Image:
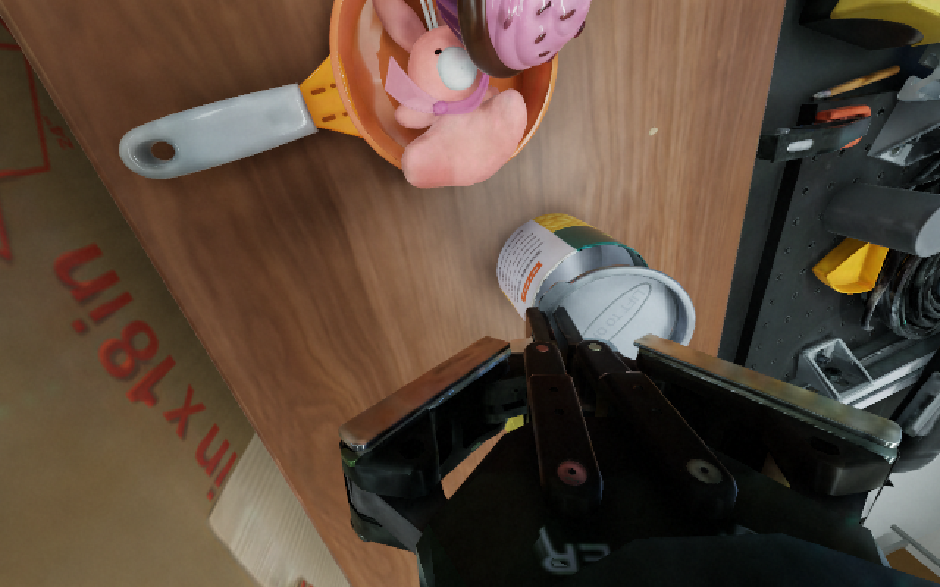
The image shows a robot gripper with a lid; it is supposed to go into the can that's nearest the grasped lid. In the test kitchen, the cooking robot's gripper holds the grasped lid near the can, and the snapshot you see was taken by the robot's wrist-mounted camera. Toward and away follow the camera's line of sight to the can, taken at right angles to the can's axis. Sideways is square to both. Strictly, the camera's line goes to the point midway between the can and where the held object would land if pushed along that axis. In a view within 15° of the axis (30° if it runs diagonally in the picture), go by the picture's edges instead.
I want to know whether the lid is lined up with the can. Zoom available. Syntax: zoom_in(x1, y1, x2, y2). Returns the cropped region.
zoom_in(460, 130, 700, 370)
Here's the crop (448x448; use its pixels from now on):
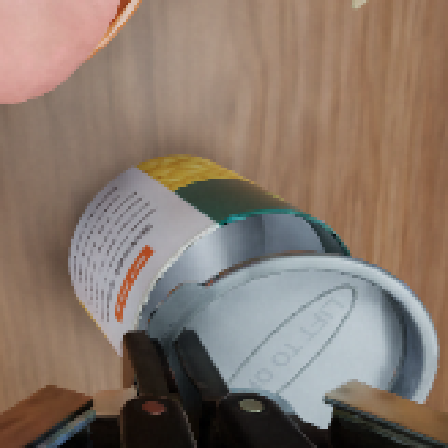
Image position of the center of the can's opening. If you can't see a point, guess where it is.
[249, 327]
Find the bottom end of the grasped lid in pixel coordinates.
[278, 358]
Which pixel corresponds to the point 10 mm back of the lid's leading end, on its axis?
[288, 382]
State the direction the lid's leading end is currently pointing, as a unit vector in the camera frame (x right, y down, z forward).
[0.08, -0.50, 0.86]
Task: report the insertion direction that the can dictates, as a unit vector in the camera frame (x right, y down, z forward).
[-0.23, -0.43, 0.87]
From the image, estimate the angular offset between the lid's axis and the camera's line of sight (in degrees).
37
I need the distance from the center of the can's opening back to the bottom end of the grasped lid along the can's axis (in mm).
12.0
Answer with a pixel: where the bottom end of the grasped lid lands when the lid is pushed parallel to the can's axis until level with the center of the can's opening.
[253, 335]
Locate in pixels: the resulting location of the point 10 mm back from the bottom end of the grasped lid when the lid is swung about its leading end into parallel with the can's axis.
[302, 379]
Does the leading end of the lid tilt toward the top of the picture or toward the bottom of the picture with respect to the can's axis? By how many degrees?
15 degrees up
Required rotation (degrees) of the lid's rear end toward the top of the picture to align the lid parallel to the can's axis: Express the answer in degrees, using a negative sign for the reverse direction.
15
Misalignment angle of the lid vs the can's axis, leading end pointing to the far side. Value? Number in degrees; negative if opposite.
11
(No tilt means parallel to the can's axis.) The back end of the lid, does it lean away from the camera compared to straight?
No
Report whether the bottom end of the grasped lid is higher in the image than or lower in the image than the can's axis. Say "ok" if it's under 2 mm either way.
ok
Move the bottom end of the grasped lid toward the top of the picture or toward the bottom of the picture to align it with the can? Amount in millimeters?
0.8 mm up
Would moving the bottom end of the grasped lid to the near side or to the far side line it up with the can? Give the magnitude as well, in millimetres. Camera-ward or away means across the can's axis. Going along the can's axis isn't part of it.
3.2 mm to the near side
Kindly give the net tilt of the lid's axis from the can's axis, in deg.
18
